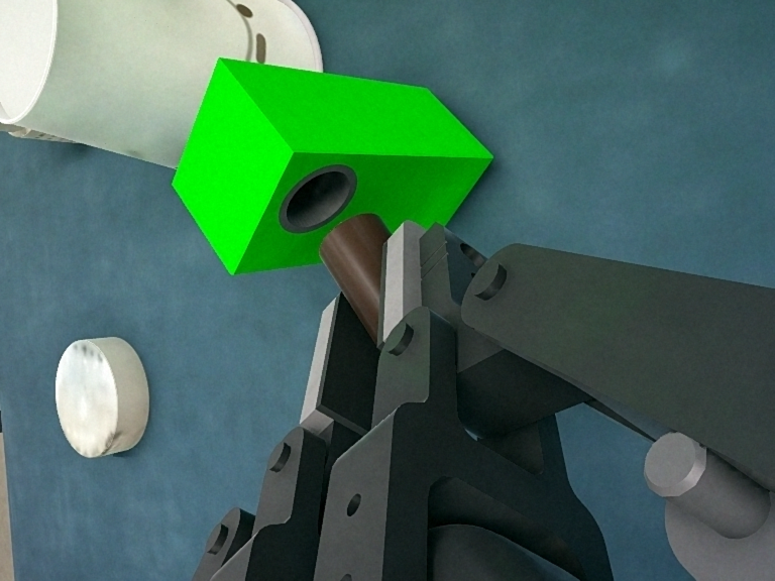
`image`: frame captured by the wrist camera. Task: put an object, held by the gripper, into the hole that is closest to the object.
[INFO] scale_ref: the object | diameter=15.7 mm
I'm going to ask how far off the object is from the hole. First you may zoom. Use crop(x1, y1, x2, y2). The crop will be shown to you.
crop(240, 120, 450, 330)
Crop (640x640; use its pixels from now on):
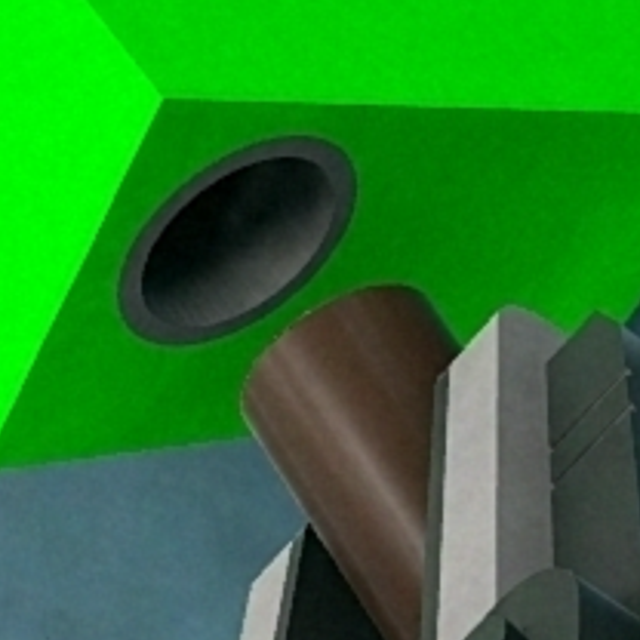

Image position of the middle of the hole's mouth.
(240, 244)

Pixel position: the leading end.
(337, 358)

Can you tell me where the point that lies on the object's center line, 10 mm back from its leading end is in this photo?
(406, 464)

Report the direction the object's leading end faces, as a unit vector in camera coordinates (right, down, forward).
[-0.50, -0.77, 0.40]

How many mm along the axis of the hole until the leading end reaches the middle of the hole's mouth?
13.2 mm

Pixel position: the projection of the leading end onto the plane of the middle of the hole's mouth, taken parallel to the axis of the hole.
(240, 235)

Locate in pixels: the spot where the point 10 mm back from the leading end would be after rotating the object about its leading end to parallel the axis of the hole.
(415, 459)

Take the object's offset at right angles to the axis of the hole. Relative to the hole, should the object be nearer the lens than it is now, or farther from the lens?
Farther

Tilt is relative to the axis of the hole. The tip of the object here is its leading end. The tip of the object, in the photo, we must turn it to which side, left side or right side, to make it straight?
left

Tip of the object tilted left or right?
Right

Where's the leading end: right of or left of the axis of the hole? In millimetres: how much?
0.5 mm right
